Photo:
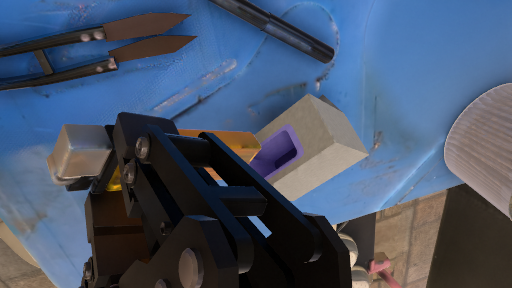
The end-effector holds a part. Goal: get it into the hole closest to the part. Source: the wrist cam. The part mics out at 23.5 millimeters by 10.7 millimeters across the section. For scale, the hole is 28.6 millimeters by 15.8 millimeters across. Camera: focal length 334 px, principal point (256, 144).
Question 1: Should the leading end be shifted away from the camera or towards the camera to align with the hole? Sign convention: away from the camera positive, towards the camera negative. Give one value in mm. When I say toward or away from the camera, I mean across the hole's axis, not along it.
-1.9
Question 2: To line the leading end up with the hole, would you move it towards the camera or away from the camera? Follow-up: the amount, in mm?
1.9 mm towards
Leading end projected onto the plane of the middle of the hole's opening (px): (267, 159)
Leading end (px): (245, 155)
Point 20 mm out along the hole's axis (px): (248, 151)
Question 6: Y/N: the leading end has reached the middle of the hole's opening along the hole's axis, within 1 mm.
No
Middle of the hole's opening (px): (271, 155)
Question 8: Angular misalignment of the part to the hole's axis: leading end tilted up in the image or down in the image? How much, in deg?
9 deg up
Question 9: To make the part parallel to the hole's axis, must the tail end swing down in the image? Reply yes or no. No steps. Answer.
No
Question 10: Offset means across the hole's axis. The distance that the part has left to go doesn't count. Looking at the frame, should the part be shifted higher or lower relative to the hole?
Higher
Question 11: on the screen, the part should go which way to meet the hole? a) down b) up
b
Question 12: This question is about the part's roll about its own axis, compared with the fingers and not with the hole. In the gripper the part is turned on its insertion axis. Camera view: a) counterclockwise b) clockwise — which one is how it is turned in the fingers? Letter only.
b
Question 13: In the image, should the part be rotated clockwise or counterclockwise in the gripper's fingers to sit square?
counterclockwise
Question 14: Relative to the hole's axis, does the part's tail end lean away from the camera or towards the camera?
Away
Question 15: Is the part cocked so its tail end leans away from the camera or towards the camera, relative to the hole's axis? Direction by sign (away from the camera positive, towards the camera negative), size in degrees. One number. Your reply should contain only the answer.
+4
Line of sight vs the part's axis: 43 deg
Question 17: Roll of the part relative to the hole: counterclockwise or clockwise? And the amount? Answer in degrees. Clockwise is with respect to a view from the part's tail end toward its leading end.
9 deg counterclockwise
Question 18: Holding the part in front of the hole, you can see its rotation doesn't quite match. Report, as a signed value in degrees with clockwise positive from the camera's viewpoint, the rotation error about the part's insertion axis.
-9 degrees
